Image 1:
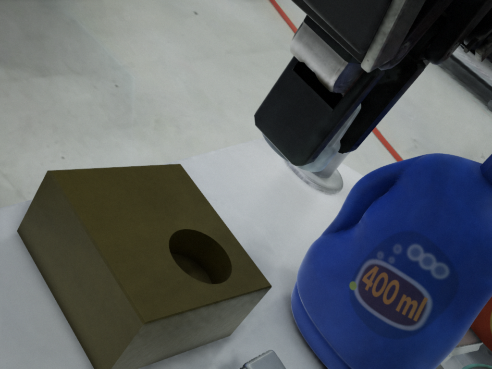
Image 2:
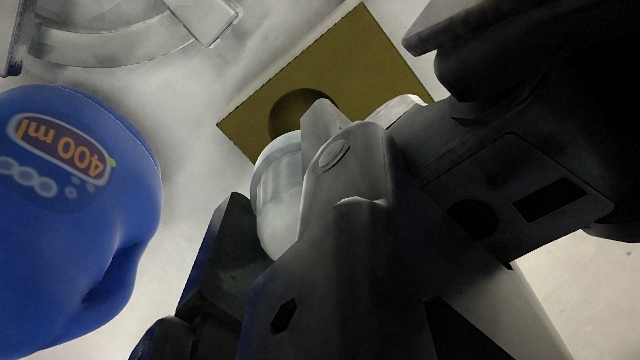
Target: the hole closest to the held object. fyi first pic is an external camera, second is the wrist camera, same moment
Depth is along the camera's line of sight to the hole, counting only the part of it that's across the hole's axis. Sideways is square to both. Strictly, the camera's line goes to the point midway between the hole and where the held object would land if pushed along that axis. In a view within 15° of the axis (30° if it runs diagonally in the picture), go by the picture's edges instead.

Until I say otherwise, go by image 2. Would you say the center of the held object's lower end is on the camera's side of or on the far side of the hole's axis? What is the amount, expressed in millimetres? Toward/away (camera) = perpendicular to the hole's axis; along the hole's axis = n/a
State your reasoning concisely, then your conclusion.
Image 2: leading end at (306, 179), hole at (305, 125)
Image 1: leading end at (292, 145), hole at (200, 255)
Let g be the gap along the axis, d the offset away from image 2's camera, and s the offset to the right in image 2
s ≈ -0.1 mm
In image 2 it looks 12.5 mm out along the axis: 0.3 g + 0.95 d = 12.5
In image 1 it looks 44.7 mm out along the axis: 0.8 g + 0.55 d - 0.24 s = 44.7
Solving: g = 59.8 mm, d = -5.7 mm
So: camera's side, 5.7 mm
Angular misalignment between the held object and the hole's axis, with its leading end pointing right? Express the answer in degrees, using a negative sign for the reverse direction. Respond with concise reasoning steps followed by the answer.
Leading end at (306, 179)
10 mm back along its center line: (307, 198)
If it were straight, that would be at (307, 199)
The difference has a component of 0.1 px right
At about 4.75 px/mm, that's 0.1 / 4.75 = 0.0 mm
Its tail end leans asin(0.0 / 10) = 0° that way
So: 0
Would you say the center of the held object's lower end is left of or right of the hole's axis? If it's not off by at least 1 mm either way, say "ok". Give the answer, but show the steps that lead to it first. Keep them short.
Leading end at (306, 179), hole at (305, 125)
Gap along the axis ≈ 60.0 mm
Pushed straight in, it lands at (304, 108)
Its miss has a component of 0.4 px left
Scale that way ≈ 2.88 px/mm
Offset = 0.4 / 2.88 = 0.1 mm
So: ok
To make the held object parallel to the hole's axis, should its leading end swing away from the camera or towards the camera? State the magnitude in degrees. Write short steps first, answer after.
If it were straight, the held object would be seen about 24° from end-on
It's seen about 24° from end-on
Its tail end leans 24 - 24 = 0°
So: 0°
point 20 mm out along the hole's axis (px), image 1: (228, 218)
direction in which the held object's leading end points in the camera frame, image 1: [-0.51, 0.70, 0.50]
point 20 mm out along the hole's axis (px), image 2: (305, 144)
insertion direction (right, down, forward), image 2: [-0.04, -0.41, 0.91]
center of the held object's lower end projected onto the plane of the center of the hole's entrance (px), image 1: (201, 267)
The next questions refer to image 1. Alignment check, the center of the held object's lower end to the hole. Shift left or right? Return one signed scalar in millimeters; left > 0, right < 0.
+2.6
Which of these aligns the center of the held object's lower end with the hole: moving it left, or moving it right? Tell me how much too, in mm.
left, 2.6 mm
